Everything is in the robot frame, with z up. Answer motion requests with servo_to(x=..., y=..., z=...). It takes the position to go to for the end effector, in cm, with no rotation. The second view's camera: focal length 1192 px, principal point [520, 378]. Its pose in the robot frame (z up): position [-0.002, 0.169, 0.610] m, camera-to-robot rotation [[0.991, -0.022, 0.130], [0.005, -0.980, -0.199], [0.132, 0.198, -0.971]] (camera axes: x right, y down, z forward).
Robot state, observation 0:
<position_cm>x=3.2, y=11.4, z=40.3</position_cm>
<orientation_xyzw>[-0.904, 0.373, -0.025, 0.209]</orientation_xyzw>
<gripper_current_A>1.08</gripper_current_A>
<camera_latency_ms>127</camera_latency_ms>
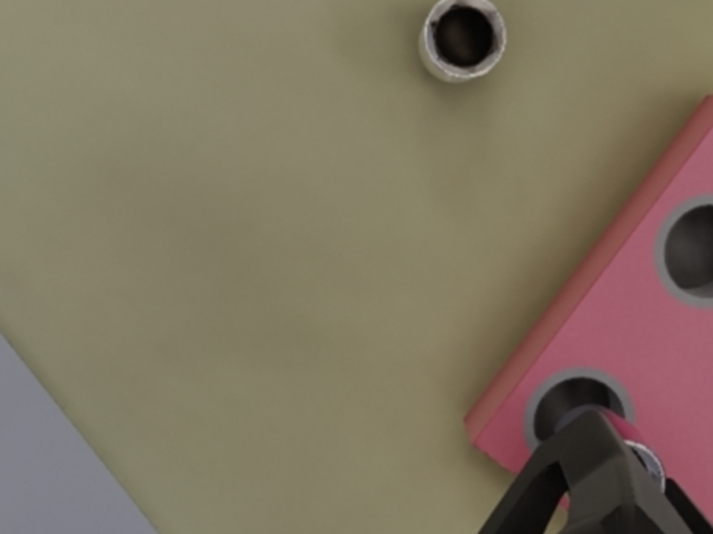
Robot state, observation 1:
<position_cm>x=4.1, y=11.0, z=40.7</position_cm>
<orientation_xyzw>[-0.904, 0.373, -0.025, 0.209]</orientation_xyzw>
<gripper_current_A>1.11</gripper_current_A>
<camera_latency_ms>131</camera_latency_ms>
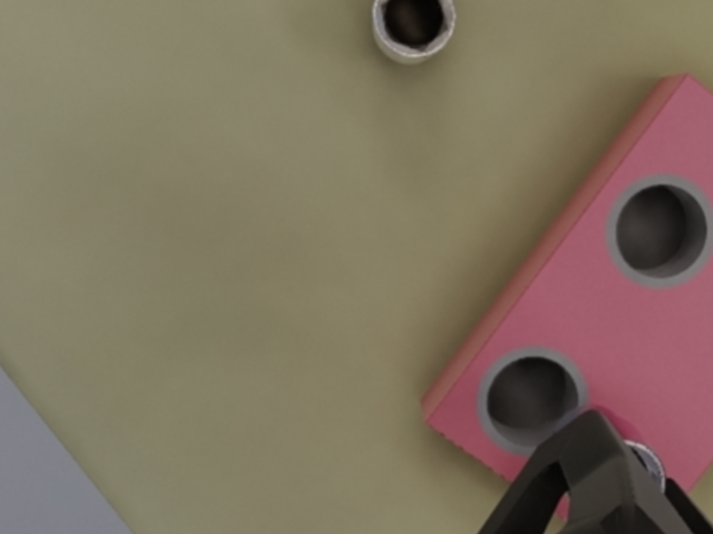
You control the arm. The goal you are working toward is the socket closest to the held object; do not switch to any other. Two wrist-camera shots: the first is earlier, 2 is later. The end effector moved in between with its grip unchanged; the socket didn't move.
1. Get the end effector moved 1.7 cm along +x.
servo_to(x=5.8, y=11.0, z=40.7)

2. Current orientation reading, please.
[-0.904, 0.373, -0.025, 0.209]

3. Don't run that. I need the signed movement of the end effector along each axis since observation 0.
x=0.9, y=-0.4, z=0.4
